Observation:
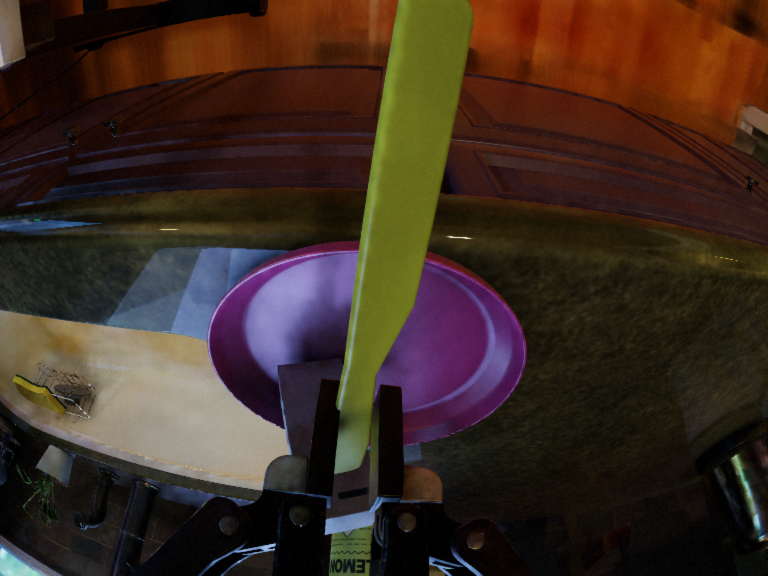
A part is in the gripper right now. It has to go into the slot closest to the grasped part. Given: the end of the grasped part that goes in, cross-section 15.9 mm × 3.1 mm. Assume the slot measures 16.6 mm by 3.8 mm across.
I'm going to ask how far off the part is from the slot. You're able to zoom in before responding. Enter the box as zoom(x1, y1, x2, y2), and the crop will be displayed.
zoom(270, 400, 380, 510)
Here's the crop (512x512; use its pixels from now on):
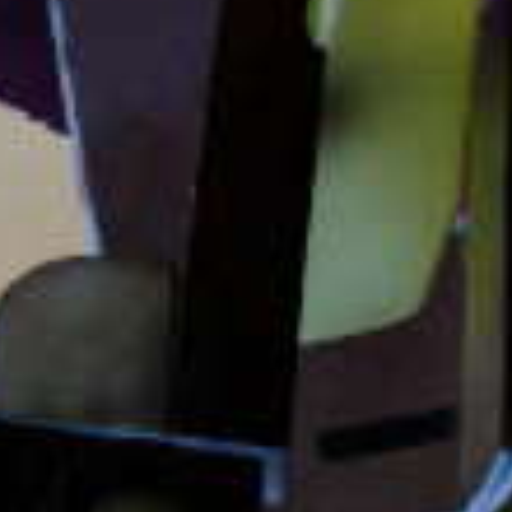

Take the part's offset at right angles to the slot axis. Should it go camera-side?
Yes.

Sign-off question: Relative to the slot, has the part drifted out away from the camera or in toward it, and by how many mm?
Out away from the camera, 2 mm
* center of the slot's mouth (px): [393, 434]

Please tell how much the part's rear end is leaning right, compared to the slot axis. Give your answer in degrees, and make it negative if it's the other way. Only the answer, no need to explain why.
-1.0

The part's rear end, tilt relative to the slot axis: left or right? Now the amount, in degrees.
left, 1.0°
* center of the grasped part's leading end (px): [346, 323]
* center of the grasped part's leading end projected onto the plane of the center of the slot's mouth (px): [328, 399]
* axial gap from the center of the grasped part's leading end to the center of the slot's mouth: 25 mm
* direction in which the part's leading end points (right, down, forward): [-0.15, 0.73, 0.67]
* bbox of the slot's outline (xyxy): [314, 403, 472, 465]

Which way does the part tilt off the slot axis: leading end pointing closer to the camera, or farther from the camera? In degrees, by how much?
farther, 1.5°

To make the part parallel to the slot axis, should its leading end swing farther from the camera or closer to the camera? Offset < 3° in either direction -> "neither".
neither
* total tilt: 1.7°
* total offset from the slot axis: 8 mm
